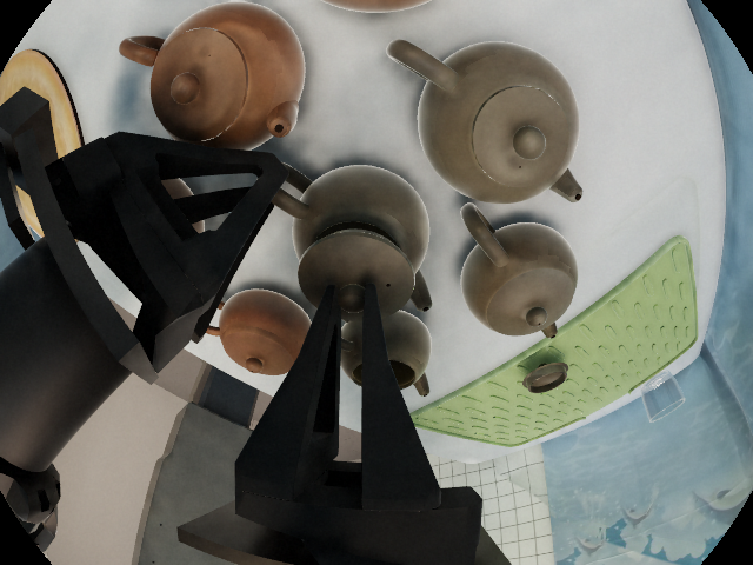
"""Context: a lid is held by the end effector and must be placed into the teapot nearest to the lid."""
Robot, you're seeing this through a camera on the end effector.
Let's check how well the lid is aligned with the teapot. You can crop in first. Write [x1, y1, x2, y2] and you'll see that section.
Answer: [260, 170, 430, 340]
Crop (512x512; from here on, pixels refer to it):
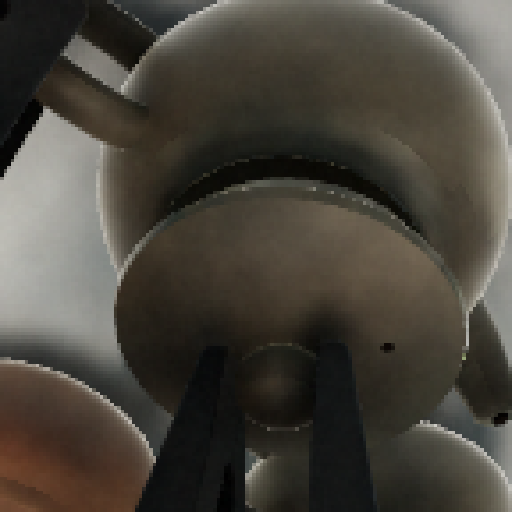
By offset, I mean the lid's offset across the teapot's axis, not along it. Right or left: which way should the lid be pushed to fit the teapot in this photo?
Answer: It should be pushed to the left.
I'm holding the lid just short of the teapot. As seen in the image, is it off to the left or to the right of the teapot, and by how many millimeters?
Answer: To the right, 1 mm
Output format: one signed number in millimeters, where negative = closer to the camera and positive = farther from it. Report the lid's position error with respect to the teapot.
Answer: -4
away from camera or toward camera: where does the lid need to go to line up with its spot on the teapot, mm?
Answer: away from camera, 4 mm
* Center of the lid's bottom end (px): x=294, y=295
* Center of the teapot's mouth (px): x=290, y=279
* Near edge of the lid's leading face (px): x=312, y=177
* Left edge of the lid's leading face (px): x=153, y=276
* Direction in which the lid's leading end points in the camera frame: [0.04, -0.68, 0.73]
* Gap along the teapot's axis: 9 mm
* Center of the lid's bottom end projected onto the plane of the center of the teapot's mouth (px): x=299, y=260
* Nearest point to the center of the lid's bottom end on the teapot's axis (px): x=285, y=314
